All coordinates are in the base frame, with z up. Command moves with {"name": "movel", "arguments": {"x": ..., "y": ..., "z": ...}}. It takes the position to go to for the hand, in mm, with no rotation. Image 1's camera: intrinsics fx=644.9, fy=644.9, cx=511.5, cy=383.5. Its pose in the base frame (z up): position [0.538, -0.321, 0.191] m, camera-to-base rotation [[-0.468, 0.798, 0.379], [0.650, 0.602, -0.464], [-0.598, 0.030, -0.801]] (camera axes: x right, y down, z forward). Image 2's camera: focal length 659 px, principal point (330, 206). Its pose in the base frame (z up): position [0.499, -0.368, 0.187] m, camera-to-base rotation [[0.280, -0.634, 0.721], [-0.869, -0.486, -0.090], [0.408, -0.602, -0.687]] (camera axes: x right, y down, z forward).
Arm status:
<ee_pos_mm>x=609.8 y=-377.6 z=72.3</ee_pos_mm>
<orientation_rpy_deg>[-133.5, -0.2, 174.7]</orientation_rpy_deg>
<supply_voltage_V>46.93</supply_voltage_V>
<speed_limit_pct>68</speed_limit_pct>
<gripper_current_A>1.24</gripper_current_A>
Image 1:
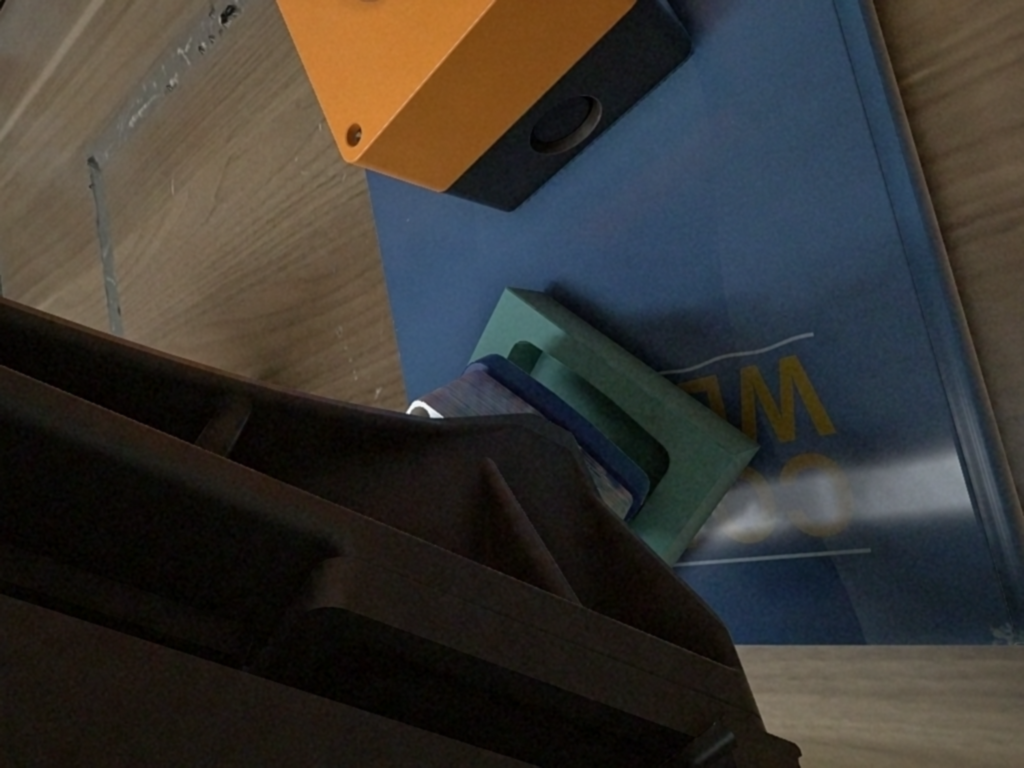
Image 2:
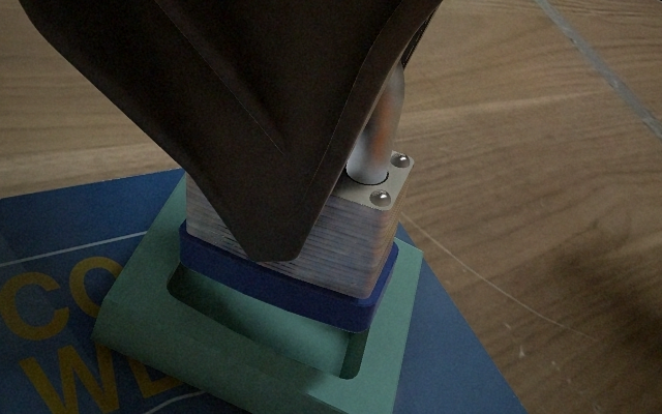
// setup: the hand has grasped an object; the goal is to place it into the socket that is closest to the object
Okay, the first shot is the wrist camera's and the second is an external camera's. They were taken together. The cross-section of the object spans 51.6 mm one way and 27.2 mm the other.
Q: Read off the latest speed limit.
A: 68%
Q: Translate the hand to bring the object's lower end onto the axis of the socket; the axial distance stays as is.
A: {"name": "movel", "arguments": {"x": 608.4, "y": -379.3, "z": 72.3}}
